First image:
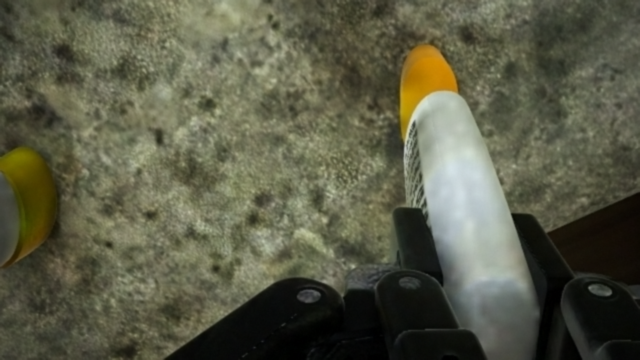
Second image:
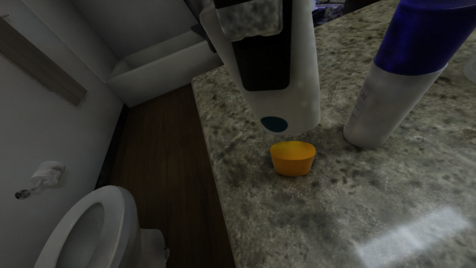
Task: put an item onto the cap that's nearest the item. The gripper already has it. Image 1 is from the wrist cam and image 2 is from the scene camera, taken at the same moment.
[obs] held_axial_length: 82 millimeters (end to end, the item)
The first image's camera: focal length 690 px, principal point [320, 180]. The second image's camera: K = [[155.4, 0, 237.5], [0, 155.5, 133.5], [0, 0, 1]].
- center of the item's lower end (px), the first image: [437, 148]
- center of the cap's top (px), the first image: [429, 112]
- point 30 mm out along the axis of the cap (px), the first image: [435, 137]
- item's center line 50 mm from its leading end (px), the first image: [461, 254]
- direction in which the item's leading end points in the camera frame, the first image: [0.03, -0.55, 0.84]
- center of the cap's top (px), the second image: [291, 150]
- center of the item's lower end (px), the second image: [290, 123]
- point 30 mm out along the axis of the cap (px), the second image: [292, 128]
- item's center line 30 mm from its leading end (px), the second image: [279, 92]
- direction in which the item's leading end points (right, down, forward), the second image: [0.45, 0.57, 0.69]
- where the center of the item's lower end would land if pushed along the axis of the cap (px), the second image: [290, 150]
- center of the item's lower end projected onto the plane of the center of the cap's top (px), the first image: [430, 116]
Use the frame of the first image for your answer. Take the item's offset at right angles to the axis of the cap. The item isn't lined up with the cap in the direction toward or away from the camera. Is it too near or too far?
Too far
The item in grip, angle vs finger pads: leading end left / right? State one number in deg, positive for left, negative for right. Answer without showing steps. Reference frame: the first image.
0
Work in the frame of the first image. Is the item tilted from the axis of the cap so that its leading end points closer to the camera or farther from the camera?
closer
